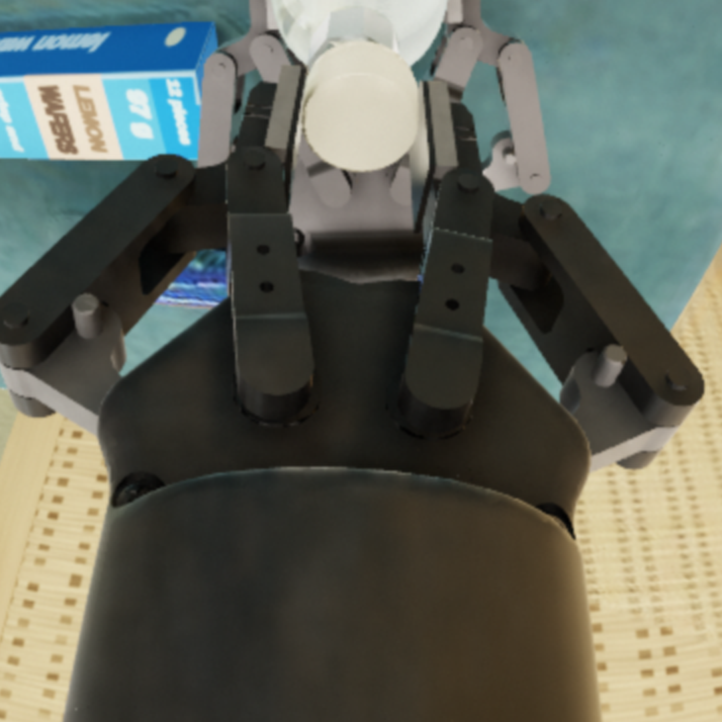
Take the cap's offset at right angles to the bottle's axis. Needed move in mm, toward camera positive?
3.5 mm

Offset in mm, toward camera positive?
-3.5 mm

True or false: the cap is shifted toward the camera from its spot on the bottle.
False

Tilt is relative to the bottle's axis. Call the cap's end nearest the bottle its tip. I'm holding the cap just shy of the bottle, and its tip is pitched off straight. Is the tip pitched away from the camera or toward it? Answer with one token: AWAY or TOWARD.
AWAY

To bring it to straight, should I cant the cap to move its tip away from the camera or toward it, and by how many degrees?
Tip toward the camera, 4.4°

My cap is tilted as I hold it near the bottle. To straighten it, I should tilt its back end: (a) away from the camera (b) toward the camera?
a

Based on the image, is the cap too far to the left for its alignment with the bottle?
No

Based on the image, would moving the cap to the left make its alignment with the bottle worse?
No
